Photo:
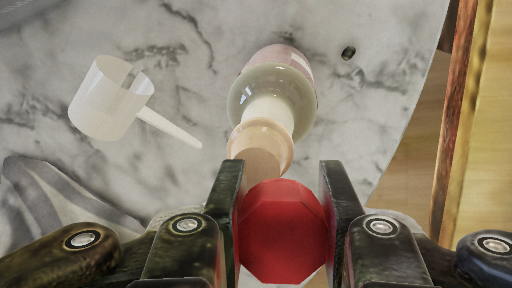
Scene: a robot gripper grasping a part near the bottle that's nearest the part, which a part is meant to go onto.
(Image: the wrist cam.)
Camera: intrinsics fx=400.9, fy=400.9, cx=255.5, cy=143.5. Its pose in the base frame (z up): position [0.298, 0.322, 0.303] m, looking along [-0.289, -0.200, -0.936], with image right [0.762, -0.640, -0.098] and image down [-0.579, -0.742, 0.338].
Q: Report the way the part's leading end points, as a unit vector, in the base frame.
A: [-0.09, -0.02, -1.00]

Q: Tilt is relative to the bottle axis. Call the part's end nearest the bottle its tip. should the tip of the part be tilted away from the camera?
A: no

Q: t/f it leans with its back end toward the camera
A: true

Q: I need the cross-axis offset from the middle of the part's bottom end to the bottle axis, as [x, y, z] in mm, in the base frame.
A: [-6.4, 7.7, 0.0]

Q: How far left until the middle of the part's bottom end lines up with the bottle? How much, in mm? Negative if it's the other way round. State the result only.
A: 10.0

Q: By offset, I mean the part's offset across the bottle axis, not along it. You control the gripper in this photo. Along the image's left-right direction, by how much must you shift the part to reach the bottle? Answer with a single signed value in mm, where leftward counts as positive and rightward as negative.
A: +10.0 mm

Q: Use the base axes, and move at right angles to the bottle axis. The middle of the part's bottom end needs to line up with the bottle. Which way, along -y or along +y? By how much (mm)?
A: +y, 7.7 mm

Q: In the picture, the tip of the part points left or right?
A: left

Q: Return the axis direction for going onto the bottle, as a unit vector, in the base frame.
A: [0.00, 0.00, -1.00]

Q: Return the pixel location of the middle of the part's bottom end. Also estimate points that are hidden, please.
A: (280, 217)

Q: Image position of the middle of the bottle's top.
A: (255, 171)

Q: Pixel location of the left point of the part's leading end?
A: (237, 211)

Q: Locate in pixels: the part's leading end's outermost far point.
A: (273, 255)

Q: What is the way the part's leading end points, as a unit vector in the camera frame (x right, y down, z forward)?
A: [0.04, -0.27, 0.96]

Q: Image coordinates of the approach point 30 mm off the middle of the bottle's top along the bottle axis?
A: (244, 214)

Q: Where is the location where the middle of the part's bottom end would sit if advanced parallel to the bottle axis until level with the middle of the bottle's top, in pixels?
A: (283, 176)

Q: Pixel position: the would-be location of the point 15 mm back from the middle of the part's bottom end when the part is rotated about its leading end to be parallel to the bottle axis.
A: (277, 248)
